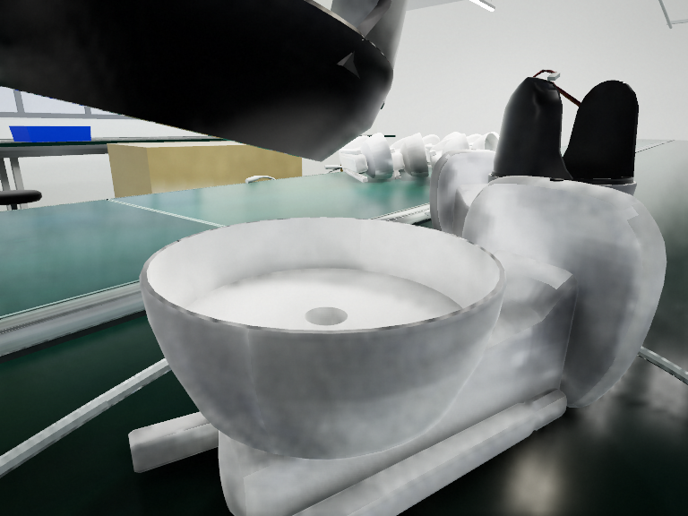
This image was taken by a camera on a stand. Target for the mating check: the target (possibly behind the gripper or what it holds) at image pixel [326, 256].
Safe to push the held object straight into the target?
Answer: Not yet. Swing the held object's top 13 degrees left and 3 degrees toward the camera, pivoting on its leading end. Shift the held object 34 mm right and 7 mm away from the camera. Then push it straight in.
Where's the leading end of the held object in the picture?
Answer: (174, 127)
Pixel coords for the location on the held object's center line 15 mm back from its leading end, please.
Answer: (185, 54)
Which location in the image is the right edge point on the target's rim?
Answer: (478, 248)
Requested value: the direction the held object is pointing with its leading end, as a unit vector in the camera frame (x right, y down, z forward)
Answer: [-0.22, 0.95, 0.20]
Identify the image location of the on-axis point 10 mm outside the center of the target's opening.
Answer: (326, 219)
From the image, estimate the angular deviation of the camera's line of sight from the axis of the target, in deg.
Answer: 73
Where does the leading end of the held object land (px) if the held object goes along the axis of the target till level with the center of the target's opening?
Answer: (190, 272)
